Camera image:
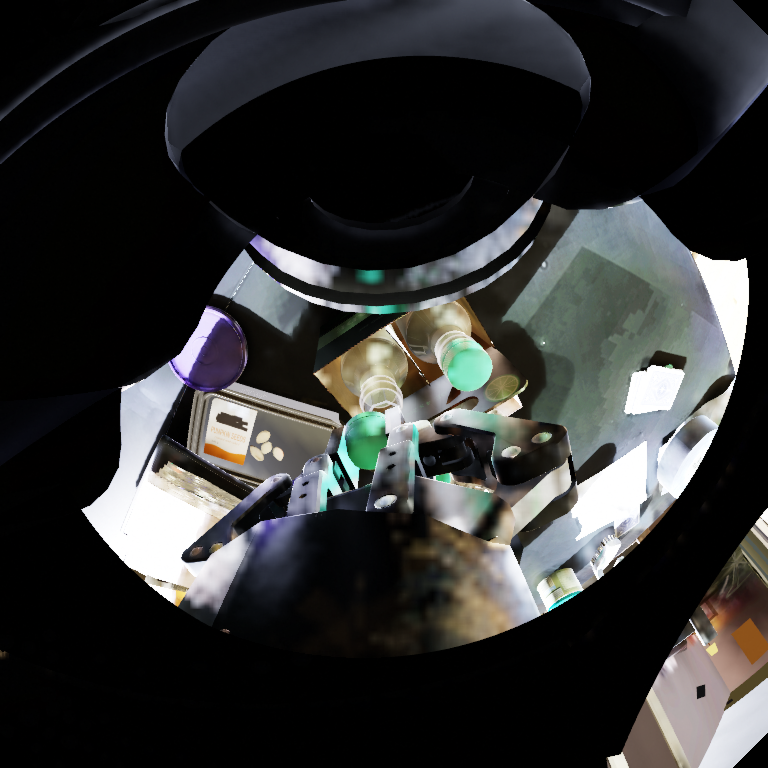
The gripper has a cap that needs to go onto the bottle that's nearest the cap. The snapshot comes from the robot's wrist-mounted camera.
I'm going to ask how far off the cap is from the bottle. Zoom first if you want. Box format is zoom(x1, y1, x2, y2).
zoom(300, 350, 440, 490)
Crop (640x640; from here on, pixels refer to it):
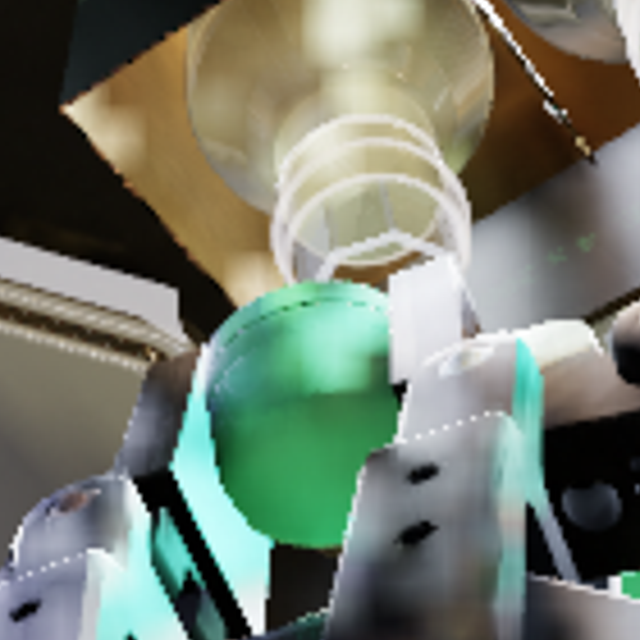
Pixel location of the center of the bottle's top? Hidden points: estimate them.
(388, 307)
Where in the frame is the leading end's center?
(313, 362)
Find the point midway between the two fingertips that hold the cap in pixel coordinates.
(331, 384)
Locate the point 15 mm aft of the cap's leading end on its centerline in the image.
(332, 458)
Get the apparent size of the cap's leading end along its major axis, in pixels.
220 px
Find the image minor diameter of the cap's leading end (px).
156 px
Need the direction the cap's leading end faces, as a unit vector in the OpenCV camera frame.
[-0.17, -0.60, 0.78]
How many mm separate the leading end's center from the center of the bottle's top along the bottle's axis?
9.6 mm
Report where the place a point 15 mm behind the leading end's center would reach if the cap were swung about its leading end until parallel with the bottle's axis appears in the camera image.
(323, 438)
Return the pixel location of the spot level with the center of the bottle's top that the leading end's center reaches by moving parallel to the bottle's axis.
(307, 318)
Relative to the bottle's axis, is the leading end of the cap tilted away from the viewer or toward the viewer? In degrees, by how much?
toward, 12°
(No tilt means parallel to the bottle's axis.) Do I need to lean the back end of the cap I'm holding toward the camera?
Yes.
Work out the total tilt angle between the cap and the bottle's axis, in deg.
12°
